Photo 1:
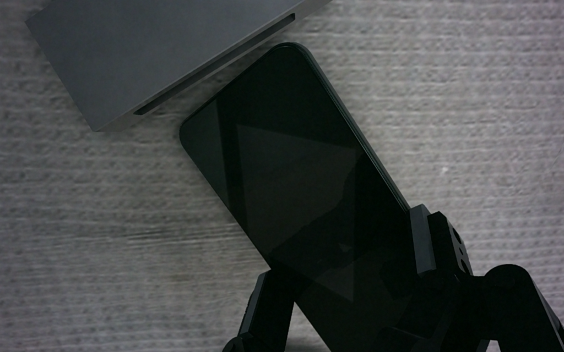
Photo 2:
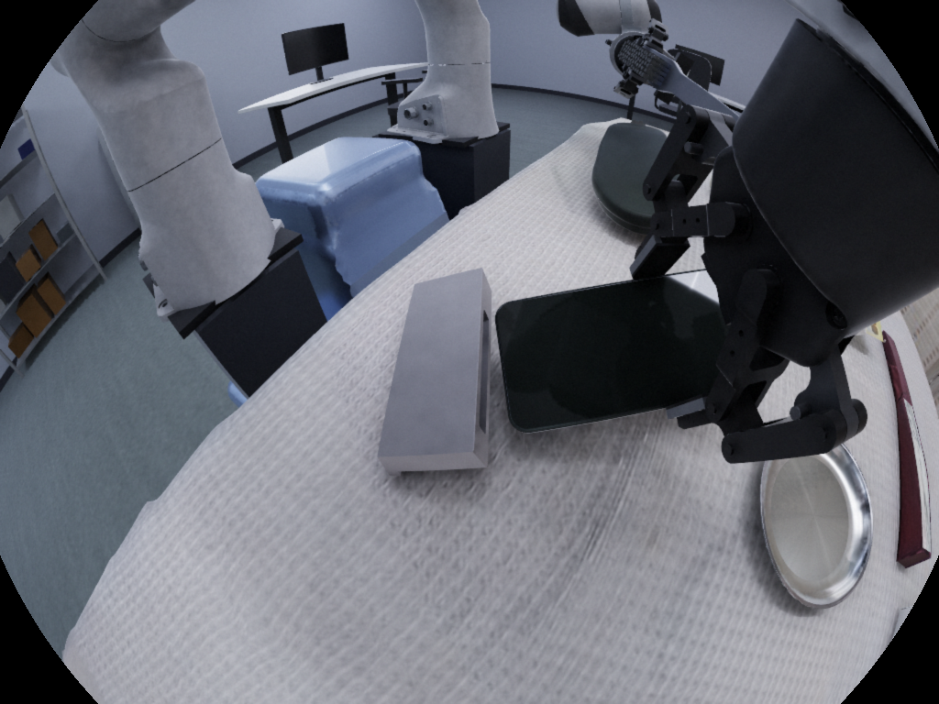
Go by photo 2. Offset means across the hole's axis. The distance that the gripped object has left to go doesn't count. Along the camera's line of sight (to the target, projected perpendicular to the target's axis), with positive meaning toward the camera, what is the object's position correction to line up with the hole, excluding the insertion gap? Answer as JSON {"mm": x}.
{"mm": 4.1}
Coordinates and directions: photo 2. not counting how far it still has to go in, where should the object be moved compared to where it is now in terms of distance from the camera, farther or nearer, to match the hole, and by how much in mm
nearer, 4.1 mm
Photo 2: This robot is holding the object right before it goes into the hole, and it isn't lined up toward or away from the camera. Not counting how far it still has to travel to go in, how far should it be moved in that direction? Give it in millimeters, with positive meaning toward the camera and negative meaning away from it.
+4.1 mm
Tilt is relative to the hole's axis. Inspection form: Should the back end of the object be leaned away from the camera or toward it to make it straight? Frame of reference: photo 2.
The back end should be leaned 6.1° toward the camera.
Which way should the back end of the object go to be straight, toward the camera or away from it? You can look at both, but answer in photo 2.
Toward the camera, by 6.1°.
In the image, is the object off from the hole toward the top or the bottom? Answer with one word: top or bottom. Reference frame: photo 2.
bottom
